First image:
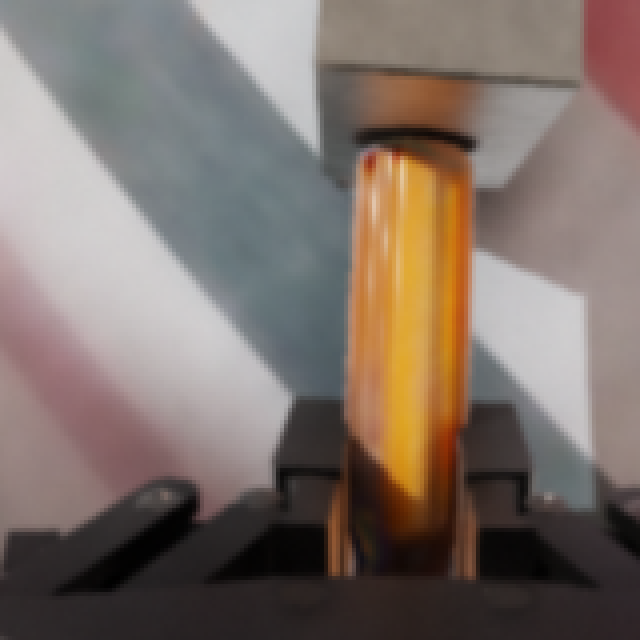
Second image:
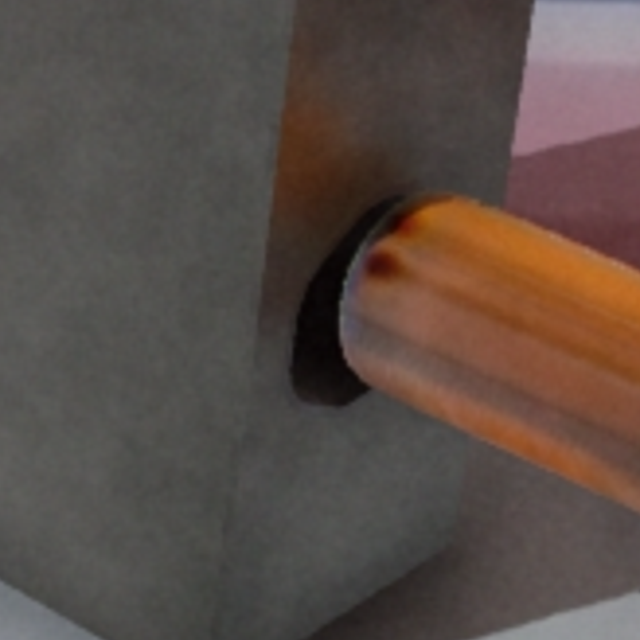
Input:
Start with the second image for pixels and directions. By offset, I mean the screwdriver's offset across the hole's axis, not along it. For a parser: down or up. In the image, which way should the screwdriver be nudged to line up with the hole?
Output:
down
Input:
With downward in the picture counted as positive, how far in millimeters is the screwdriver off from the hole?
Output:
-2 mm
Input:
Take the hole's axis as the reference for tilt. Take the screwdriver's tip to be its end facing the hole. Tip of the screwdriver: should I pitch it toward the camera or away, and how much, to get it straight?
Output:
Toward, 2°
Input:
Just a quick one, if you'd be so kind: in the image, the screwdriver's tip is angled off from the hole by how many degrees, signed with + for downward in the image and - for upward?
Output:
+3°
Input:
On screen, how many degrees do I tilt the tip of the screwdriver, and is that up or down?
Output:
3°, up
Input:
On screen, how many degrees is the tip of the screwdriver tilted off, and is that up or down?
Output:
3°, down
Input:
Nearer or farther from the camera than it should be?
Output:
nearer
